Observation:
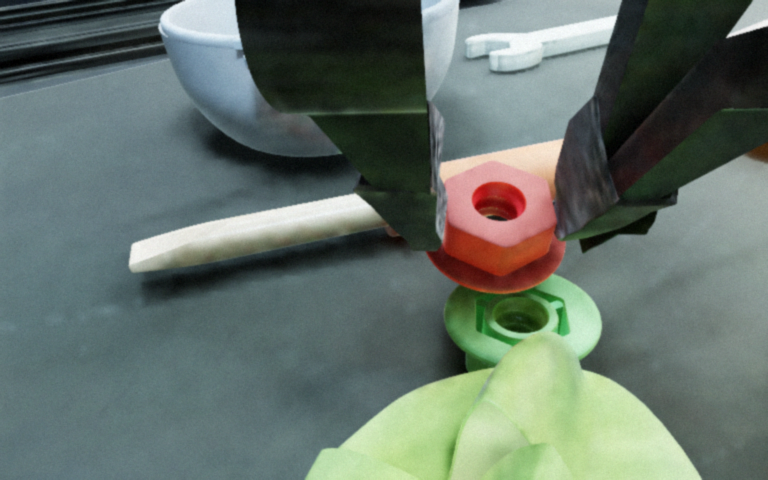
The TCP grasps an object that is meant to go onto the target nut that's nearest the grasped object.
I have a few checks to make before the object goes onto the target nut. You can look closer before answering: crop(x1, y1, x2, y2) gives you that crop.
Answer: crop(340, 90, 690, 440)
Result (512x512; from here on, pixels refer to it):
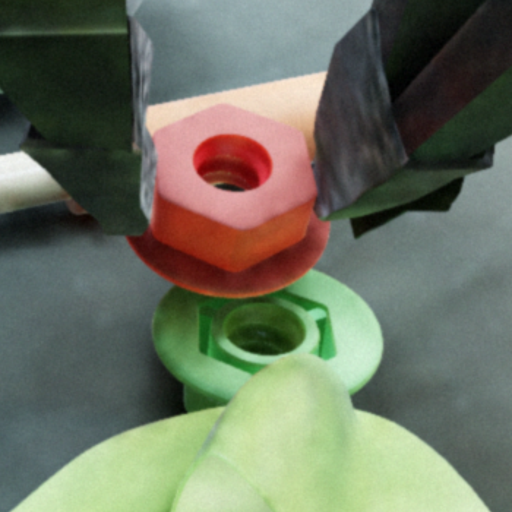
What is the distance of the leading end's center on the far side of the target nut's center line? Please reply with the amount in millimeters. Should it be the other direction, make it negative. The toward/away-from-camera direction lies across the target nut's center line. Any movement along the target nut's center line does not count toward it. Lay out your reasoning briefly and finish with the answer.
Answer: Leading end at (222,215), target nut at (264,322)
Gap along the axis ≈ 7.9 mm
Pushed straight on, it lands at (221,253)
Its miss has a component of 65.9 px to the far side
Scale that way ≈ 3.73 px/mm
Offset = 65.9 / 3.73 = 17.7 mm
=> 17.7
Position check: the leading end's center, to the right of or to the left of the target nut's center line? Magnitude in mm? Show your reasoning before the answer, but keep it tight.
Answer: Leading end at (222,215), target nut at (264,322)
Gap along the axis ≈ 7.9 mm
Pushed straight on, it lands at (221,253)
Its miss has a component of 46.7 px left
Scale that way ≈ 6.26 px/mm
Offset = 46.7 / 6.26 = 7.5 mm
=> left, 7.5 mm
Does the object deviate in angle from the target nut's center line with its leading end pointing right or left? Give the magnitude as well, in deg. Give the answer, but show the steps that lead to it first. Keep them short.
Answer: Leading end at (222,215)
10 mm back along its center line: (230,174)
If it were straight, that would be at (223,163)
The difference has a component of 7.2 px right
At about 6.37 px/mm, that's 7.2 / 6.37 = 1.1 mm
Its top leans asin(1.1 / 10) = 6° that way, so its leading end points left
=> left, 6°
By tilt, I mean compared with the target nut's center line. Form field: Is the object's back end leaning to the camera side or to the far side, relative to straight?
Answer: The back end leans 17° to the camera side.
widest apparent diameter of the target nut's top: 231 px
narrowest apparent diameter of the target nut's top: 145 px
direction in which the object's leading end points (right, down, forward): [0.02, 0.64, 0.77]
